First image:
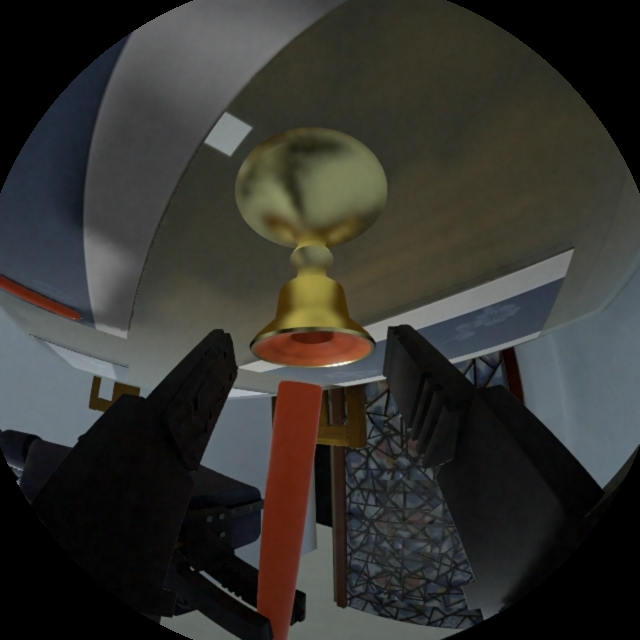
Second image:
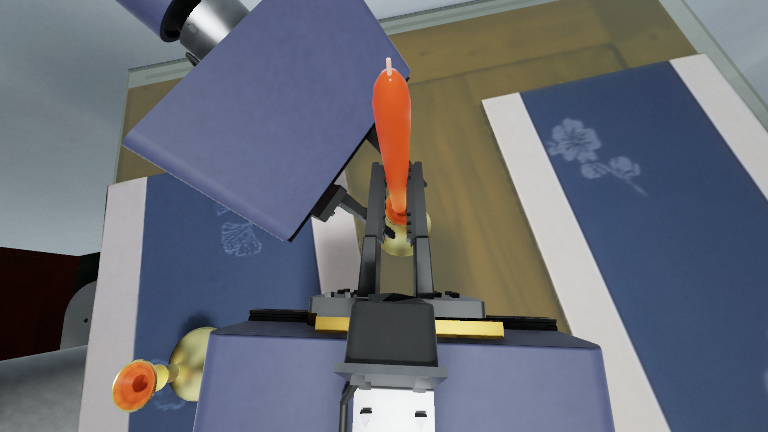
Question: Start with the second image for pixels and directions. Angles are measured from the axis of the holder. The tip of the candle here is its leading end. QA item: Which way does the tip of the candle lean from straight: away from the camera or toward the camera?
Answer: The tip leans 9.2° away from the camera.
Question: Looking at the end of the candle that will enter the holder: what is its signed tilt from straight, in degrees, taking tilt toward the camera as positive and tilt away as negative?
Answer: -9.2°
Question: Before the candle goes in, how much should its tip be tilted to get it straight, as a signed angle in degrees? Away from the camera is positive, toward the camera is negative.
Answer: -9.2°
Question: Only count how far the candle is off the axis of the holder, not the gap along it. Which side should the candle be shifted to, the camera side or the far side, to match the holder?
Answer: The far side, 2 mm.
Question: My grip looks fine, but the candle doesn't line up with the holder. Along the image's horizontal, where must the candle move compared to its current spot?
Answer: To the right of it.
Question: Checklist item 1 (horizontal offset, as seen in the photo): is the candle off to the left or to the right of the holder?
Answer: Left
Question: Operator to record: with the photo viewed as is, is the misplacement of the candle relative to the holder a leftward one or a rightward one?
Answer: Leftward
